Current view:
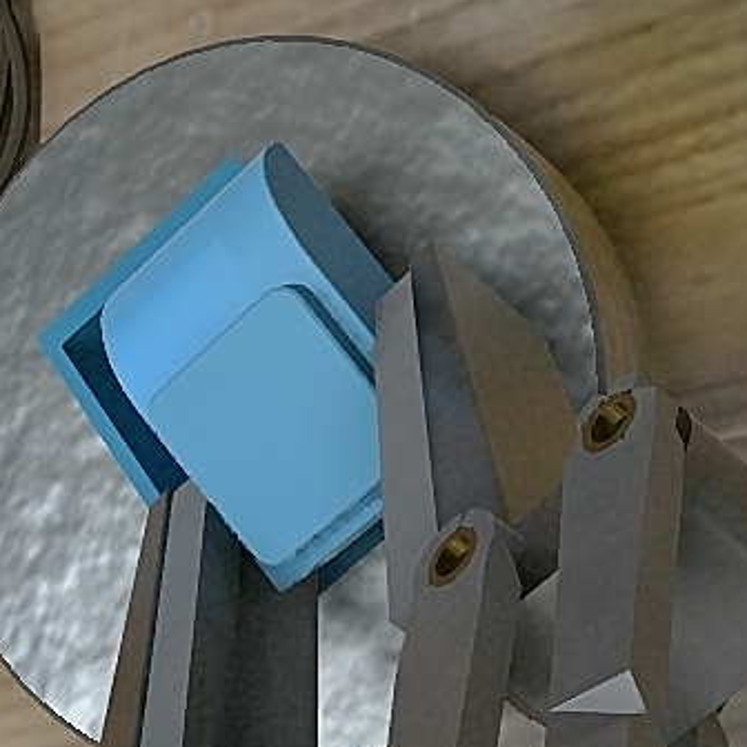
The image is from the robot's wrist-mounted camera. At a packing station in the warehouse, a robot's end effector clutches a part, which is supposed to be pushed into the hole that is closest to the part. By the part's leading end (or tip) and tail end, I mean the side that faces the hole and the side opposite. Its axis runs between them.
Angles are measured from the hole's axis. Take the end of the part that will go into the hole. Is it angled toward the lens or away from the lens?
Away from the lens

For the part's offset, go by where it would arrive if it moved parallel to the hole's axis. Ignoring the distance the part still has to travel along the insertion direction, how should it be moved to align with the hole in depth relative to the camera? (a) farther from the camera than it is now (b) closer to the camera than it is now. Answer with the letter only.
a

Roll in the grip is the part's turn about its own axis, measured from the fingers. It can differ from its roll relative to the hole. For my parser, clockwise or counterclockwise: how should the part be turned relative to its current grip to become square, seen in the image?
counterclockwise

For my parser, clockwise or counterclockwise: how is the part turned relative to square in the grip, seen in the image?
clockwise

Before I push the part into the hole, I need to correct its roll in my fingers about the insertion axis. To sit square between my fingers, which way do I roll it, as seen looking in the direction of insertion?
Counterclockwise

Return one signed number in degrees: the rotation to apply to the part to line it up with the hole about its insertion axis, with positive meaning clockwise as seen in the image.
-2

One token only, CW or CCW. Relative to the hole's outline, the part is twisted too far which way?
CW

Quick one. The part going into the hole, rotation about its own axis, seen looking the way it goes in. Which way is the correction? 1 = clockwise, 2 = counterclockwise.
2

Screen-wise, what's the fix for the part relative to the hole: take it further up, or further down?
Take it further down on the screen.

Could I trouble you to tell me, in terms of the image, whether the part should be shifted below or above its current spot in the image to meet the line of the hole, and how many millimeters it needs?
Below, 9.0 mm

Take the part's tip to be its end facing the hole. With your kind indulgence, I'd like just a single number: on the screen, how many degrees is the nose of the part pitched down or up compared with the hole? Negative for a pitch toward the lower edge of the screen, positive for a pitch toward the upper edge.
+14°
